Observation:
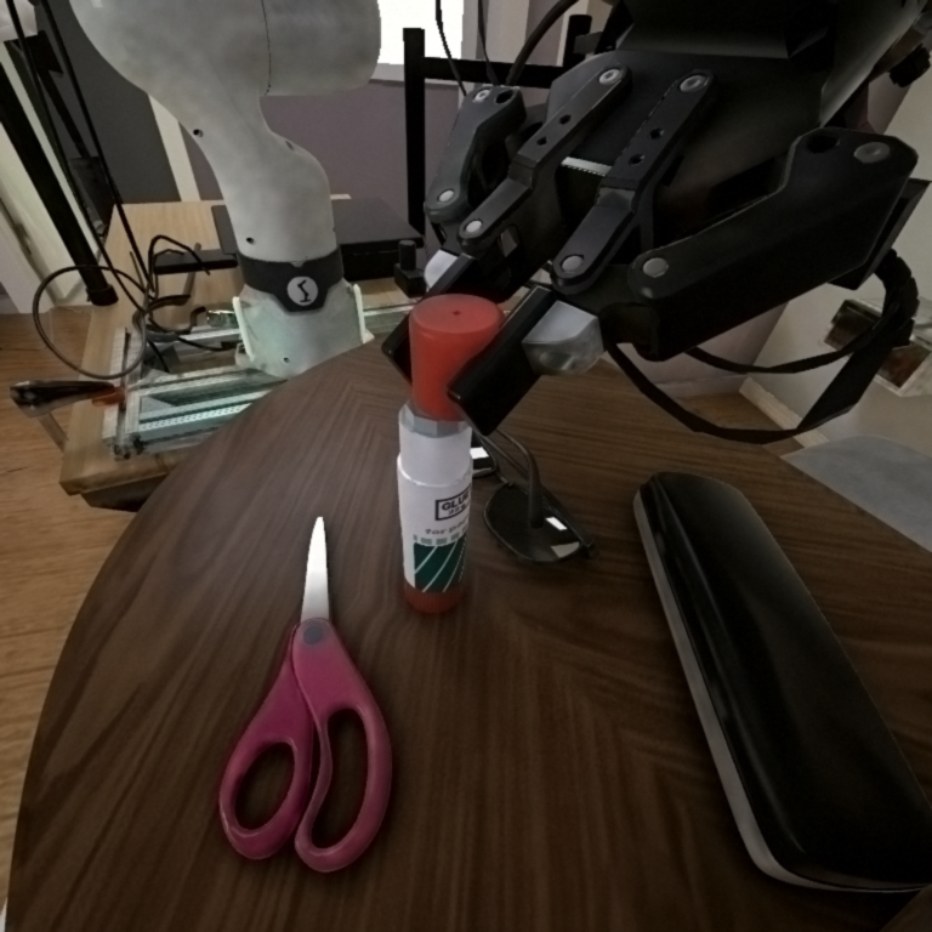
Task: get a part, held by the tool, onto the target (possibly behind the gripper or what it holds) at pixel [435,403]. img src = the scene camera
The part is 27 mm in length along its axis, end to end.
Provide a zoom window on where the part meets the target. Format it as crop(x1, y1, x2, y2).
crop(380, 290, 540, 450)
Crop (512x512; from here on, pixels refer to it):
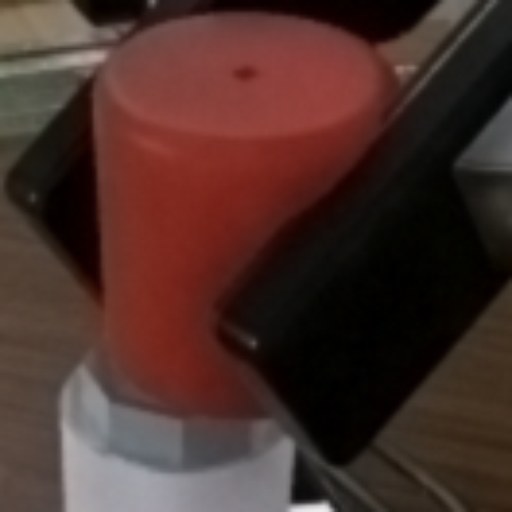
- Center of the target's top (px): (179, 361)
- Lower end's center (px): (245, 336)
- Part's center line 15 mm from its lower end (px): (247, 196)
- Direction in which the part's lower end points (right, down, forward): [-0.03, 0.72, 0.70]
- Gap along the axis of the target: 0.34 cm
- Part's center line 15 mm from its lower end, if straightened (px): (251, 193)
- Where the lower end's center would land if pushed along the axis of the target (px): (243, 365)
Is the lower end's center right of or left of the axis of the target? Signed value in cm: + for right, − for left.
0.63
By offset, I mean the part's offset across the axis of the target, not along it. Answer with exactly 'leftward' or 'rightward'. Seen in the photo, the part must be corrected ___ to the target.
leftward
